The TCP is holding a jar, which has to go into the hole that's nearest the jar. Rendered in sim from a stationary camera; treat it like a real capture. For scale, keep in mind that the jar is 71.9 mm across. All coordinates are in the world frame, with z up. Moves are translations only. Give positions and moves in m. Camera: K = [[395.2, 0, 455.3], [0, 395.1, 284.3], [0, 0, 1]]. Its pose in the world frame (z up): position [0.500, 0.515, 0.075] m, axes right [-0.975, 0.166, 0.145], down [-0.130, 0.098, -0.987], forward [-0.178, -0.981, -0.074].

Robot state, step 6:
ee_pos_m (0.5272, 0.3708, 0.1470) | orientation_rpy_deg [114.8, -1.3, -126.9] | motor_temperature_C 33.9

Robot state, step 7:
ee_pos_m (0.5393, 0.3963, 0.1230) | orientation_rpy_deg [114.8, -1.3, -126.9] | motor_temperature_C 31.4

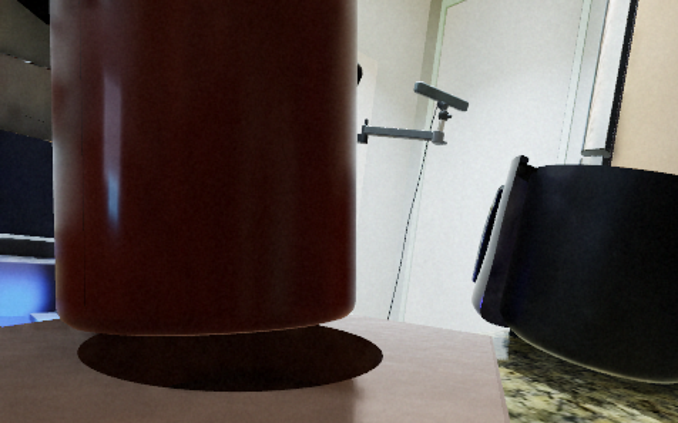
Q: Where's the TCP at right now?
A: (0.5393, 0.3963, 0.1230)
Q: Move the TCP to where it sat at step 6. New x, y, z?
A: (0.5272, 0.3708, 0.1470)
